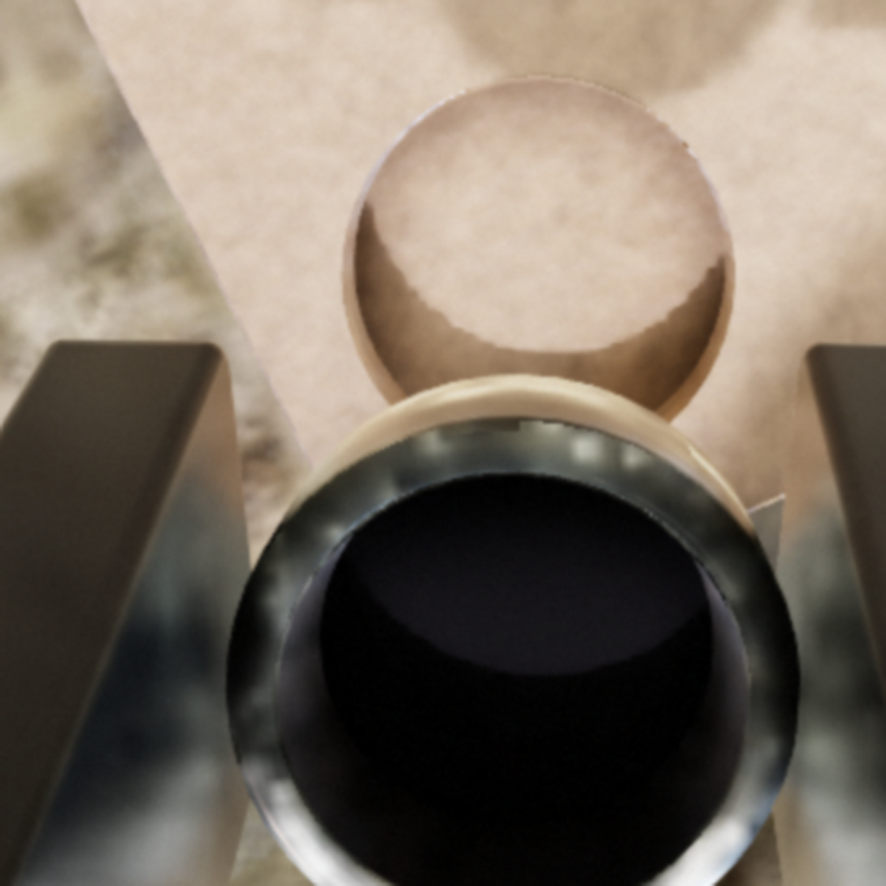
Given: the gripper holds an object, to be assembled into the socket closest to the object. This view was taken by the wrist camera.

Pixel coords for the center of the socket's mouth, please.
[537, 281]
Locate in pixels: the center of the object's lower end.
[517, 624]
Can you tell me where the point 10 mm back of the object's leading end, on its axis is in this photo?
[512, 698]
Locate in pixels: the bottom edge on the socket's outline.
[537, 474]
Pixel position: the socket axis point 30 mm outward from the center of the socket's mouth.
[527, 359]
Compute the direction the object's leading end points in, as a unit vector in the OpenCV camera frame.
[0.01, -0.29, 0.96]
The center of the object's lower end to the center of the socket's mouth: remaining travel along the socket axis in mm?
Hard to tell from nearly end-on: roughly 24 to 36 mm. A side view would settle it.
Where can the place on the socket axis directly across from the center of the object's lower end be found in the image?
[526, 365]
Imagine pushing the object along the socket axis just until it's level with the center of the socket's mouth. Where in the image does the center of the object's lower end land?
[531, 473]
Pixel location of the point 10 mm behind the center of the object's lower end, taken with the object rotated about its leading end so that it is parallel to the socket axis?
[511, 699]
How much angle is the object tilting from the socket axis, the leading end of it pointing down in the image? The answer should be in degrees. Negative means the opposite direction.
0
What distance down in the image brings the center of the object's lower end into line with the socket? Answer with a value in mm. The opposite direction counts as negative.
-12.3
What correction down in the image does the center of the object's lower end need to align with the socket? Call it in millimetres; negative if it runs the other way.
-12.3
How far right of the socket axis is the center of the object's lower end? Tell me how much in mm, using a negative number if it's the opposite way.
-0.4
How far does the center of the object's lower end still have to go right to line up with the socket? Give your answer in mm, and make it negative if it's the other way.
0.4
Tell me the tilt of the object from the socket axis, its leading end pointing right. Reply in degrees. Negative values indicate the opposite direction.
0
